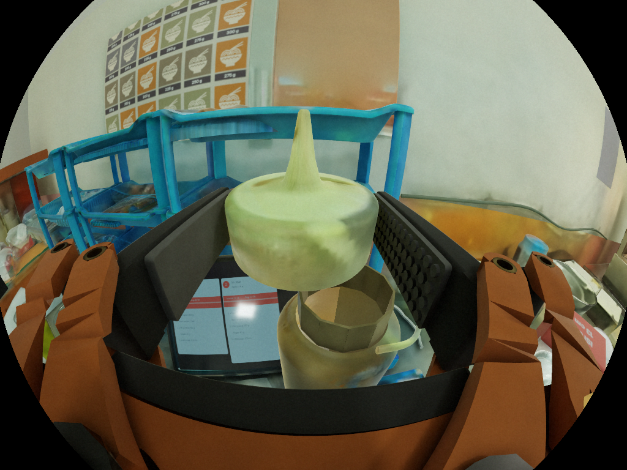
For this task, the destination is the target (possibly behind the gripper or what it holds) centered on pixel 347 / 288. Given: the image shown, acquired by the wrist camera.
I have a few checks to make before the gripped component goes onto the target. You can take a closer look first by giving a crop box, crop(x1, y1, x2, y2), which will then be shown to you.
crop(100, 50, 450, 400)
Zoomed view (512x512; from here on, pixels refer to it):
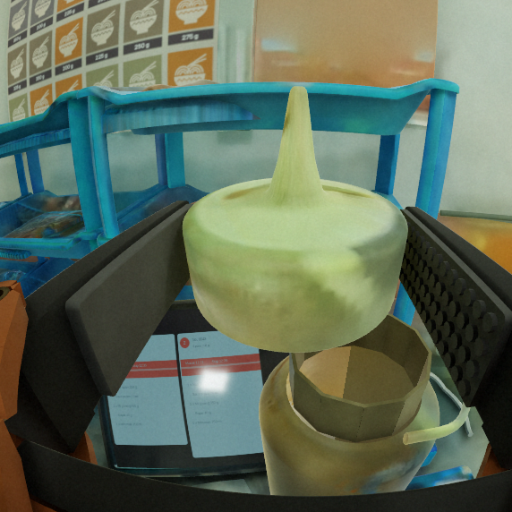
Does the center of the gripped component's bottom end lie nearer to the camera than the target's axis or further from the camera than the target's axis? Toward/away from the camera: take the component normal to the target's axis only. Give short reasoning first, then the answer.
Bottom at (294, 281), target at (362, 349)
Gap along the axis ≈ 32.9 mm
Pushed straight on, it lands at (293, 354)
Its miss has a component of 12.2 px nearer to the camera
Scale that way ≈ 1.75 px/mm
Offset = 12.2 / 1.75 = 7.0 mm
So: Nearer
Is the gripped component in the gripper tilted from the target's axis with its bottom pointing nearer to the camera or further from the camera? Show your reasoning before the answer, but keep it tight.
If it were straight, the gripped component would be seen about 59° from end-on
It's seen about 56° from end-on
Its upper end leans 59 - 56 = 3° nearer to the camera, so its bottom points further from the camera
So: Further
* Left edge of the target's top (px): (289, 342)
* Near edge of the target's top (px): (362, 407)
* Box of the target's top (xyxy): [289, 307, 431, 407]
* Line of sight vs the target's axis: 48 degrees
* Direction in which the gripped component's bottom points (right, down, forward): [-0.04, 0.85, 0.53]
